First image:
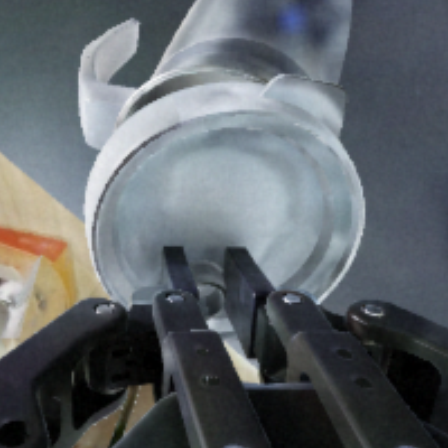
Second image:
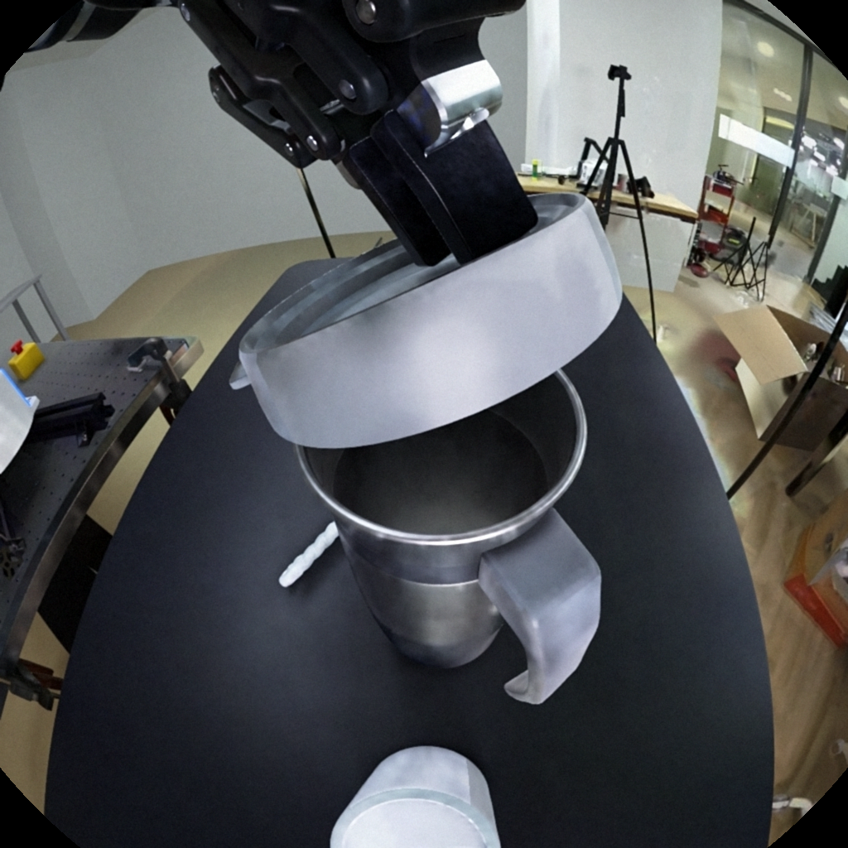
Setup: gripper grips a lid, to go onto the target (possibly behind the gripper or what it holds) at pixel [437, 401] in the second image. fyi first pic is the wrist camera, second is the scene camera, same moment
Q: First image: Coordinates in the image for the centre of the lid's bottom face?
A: [214, 211]

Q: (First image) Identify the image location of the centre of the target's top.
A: [209, 169]

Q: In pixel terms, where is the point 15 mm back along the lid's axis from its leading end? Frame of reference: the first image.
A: [222, 232]

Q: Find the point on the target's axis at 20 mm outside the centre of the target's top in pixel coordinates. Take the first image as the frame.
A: [196, 198]

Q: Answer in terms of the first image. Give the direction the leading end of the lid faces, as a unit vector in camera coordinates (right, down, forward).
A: [0.01, -0.49, 0.87]

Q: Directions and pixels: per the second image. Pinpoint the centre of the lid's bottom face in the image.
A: [432, 323]

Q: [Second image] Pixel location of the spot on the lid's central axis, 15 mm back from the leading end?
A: [408, 270]

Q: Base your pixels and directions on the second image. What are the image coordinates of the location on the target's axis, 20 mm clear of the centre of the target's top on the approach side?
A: [435, 342]

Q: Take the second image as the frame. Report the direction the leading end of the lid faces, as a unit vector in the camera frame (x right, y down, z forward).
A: [0.39, 0.75, 0.53]

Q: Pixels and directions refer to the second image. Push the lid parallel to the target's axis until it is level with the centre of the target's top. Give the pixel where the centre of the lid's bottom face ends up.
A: [434, 383]

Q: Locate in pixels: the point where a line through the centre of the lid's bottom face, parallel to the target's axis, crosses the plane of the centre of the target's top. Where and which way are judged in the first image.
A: [225, 180]

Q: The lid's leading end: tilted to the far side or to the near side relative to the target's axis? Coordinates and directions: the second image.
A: near side

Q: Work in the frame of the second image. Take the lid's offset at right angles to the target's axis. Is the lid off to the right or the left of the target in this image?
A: The left

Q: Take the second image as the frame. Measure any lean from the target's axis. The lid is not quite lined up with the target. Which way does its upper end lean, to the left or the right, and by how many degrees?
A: To the left, 20°

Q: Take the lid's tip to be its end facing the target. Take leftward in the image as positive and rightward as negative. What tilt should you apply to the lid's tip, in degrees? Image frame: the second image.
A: 20°

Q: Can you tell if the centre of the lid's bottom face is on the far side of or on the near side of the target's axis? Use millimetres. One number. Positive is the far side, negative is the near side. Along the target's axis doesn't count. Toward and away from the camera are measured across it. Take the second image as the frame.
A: +7.8

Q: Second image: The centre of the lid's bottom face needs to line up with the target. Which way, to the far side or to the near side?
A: near side
